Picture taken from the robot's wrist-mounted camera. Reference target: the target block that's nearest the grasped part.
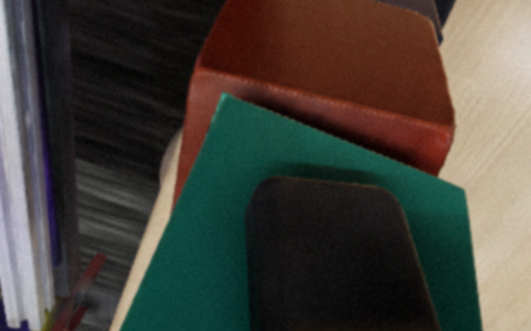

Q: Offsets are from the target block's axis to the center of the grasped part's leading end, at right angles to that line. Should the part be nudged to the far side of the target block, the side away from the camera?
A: Yes
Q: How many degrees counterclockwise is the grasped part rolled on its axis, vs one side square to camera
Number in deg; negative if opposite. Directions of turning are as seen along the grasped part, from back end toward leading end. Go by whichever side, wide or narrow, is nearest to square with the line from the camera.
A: -13
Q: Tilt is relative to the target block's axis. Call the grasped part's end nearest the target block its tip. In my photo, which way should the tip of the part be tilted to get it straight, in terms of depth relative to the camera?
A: Away from the camera
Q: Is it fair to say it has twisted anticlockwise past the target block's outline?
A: No
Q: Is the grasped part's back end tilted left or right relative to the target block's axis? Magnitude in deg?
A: left, 4°
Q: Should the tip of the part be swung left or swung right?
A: It should be swung left.
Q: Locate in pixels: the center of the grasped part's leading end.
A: (299,215)
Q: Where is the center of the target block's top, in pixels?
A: (298,195)
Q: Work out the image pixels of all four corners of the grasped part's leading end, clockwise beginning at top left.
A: (217,88), (468,186), (360,308), (162,240)
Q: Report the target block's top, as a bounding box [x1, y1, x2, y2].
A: [164, 65, 463, 292]
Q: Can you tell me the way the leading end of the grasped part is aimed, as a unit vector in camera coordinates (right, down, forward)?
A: [0.13, -0.58, 0.81]
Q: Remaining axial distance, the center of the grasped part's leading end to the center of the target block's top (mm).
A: 7.6 mm
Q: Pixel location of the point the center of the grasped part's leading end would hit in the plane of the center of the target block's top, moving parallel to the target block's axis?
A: (303,186)
